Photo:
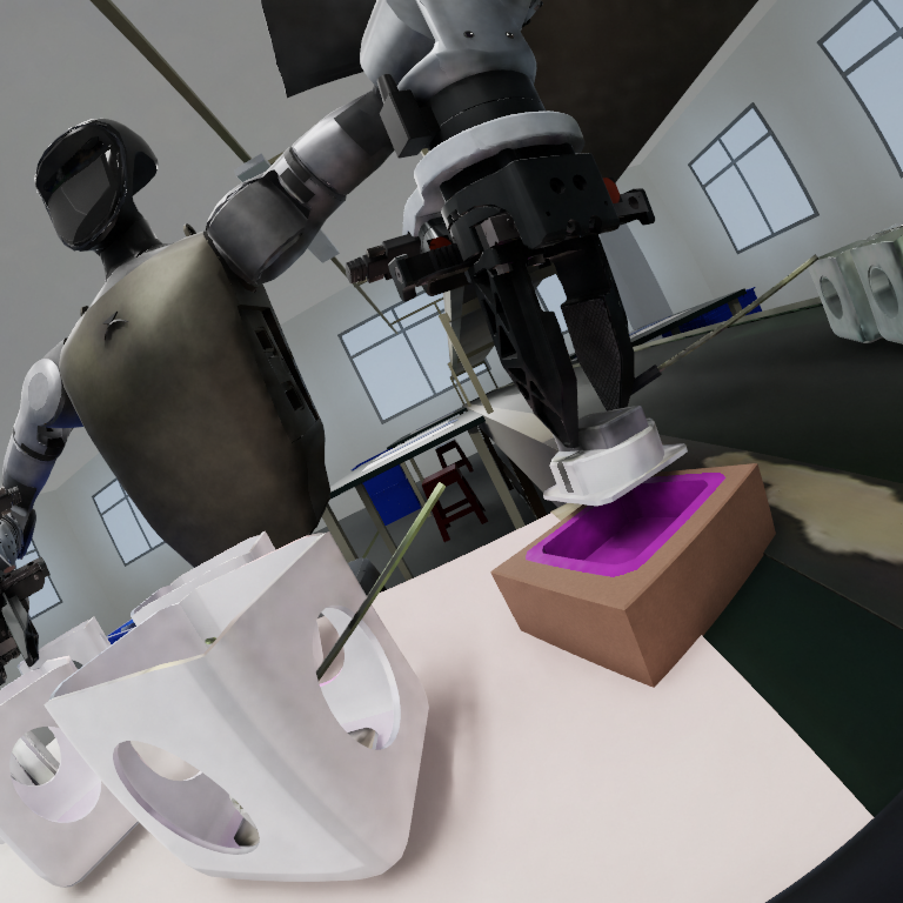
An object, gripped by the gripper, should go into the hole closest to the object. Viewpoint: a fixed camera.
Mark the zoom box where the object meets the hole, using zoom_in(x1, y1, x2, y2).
zoom_in(430, 330, 760, 660)
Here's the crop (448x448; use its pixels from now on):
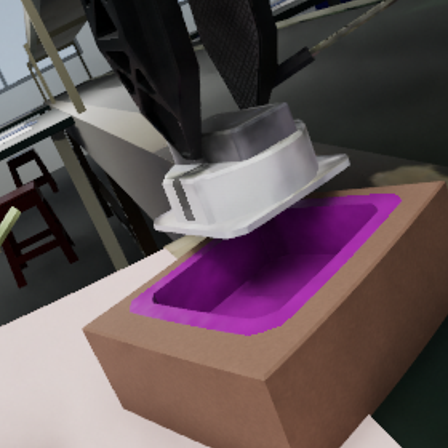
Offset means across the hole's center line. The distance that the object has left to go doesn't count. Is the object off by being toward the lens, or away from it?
Away from the lens, 28.5 mm.
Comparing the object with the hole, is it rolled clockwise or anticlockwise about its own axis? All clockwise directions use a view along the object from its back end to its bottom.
clockwise
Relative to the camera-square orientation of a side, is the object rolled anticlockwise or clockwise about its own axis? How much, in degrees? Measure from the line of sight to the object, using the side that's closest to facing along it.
anticlockwise, 35 degrees
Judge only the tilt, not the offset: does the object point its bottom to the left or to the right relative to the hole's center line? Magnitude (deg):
left, 3 degrees
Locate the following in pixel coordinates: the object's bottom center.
(252, 200)
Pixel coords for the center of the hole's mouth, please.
(263, 254)
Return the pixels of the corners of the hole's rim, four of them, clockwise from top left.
(141, 301), (261, 209), (386, 202), (266, 322)
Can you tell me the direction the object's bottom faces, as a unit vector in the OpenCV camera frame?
[0.40, 0.91, 0.10]
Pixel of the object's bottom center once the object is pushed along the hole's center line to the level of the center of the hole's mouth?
(260, 218)
